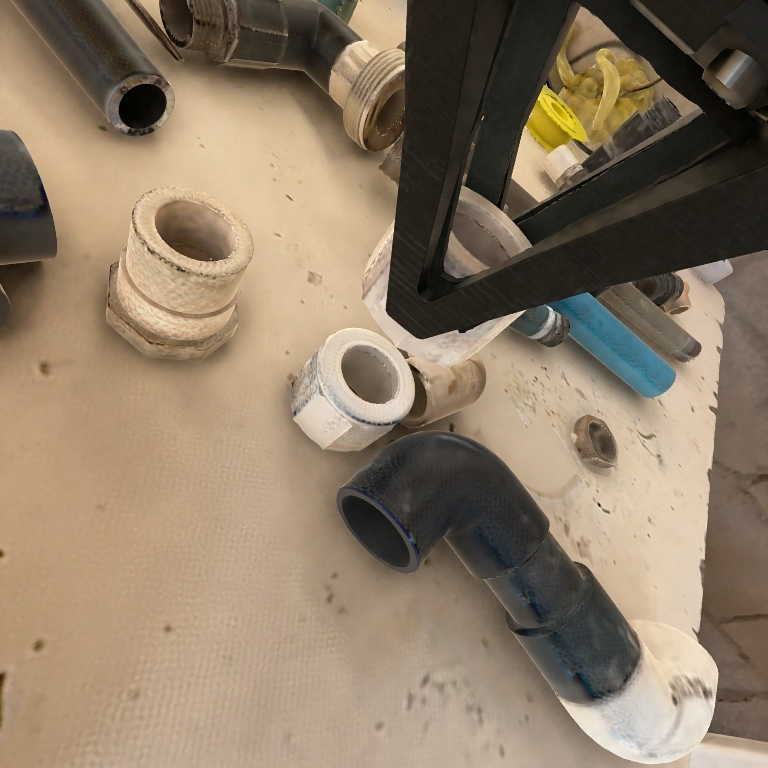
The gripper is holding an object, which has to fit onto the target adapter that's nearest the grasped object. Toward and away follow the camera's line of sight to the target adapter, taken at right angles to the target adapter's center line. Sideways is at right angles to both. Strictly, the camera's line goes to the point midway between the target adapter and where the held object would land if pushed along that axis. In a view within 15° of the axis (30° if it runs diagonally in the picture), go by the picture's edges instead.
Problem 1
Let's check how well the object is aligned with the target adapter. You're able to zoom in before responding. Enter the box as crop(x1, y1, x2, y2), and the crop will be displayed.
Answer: crop(180, 170, 530, 520)
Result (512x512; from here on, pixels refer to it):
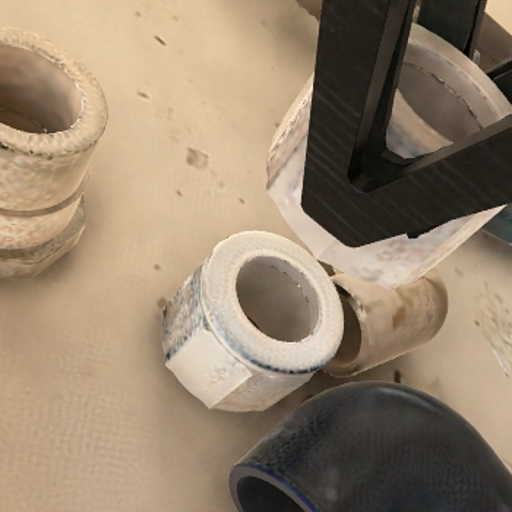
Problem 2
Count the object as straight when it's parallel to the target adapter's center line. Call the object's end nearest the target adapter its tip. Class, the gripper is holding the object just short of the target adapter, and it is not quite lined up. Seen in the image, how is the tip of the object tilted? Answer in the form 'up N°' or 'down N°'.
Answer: down 4°
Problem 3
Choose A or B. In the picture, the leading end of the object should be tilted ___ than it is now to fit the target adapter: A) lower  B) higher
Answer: B
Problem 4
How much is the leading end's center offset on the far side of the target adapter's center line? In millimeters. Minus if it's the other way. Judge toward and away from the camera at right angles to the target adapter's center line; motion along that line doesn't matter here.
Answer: -2.2
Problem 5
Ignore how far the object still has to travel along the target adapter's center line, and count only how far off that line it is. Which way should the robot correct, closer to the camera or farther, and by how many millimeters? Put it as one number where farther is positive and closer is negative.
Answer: +2.2 mm
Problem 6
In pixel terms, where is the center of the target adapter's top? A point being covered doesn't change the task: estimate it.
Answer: [279, 297]
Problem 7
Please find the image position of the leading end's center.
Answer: [354, 202]
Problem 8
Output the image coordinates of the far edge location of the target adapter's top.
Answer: [318, 259]
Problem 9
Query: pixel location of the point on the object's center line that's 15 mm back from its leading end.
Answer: [402, 148]
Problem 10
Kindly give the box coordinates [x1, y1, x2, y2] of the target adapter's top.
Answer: [205, 229, 345, 373]
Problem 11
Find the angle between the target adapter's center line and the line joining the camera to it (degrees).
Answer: 43
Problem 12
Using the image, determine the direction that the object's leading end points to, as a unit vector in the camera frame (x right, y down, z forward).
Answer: [-0.49, 0.50, 0.71]
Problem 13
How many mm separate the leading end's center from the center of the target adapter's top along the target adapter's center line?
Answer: 35.7 mm
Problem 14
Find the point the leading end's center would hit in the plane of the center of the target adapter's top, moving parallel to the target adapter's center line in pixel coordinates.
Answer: [263, 290]
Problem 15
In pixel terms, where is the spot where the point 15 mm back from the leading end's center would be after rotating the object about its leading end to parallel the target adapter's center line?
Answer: [405, 153]
